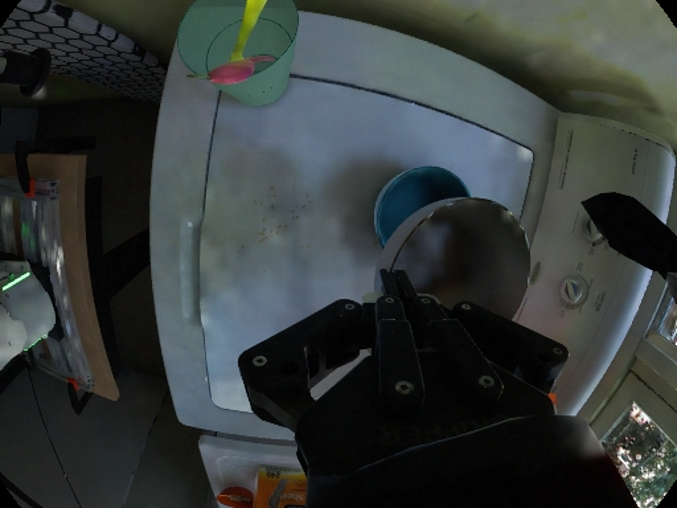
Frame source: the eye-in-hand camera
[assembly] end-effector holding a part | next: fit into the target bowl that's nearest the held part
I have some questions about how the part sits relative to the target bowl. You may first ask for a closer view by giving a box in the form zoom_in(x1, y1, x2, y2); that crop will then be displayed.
zoom_in(250, 70, 540, 360)
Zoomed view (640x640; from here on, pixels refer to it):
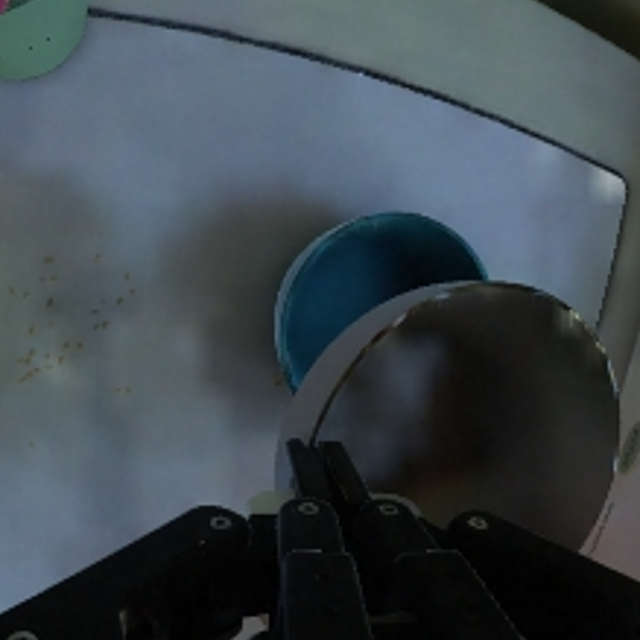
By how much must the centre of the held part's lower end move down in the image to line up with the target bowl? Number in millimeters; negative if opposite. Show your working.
Leading end at (399, 421), target bowl at (396, 334)
Gap along the axis ≈ 68.0 mm
Pushed straight in, it lands at (339, 371)
Its miss has a component of 36.3 px down in the image
Scale that way ≈ 2.03 px/mm
Offset = 36.3 / 2.03 = 17.9 mm
So: -17.9
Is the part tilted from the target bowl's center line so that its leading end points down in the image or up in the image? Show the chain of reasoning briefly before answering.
Leading end at (399, 421)
50 mm back along its center line: (465, 468)
If it were straight, that would be at (463, 478)
The difference has a component of 10.0 px up in the image
At about 2.97 px/mm, that's 10.0 / 2.97 = 3.4 mm
Its back end leans asin(3.4 / 50) = 4° that way, so its leading end points down in the image
So: Down
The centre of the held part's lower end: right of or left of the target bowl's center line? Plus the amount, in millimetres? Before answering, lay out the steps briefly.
Leading end at (399, 421), target bowl at (396, 334)
Gap along the axis ≈ 68.0 mm
Pushed straight in, it lands at (339, 371)
Its miss has a component of 54.2 px left
Scale that way ≈ 1.9 px/mm
Offset = 54.2 / 1.9 = 28.5 mm
So: 28.5 mm left
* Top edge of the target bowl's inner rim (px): (404, 217)
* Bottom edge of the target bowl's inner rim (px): (385, 441)
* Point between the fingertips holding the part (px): (308, 472)
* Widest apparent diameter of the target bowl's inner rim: 227 px
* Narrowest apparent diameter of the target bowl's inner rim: 200 px
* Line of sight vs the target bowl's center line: 28°
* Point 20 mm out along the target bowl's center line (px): (414, 344)
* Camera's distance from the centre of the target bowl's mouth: 30.4 cm
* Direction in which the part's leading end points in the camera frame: [-0.12, -0.27, 0.96]
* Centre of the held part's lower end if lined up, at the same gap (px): (468, 374)
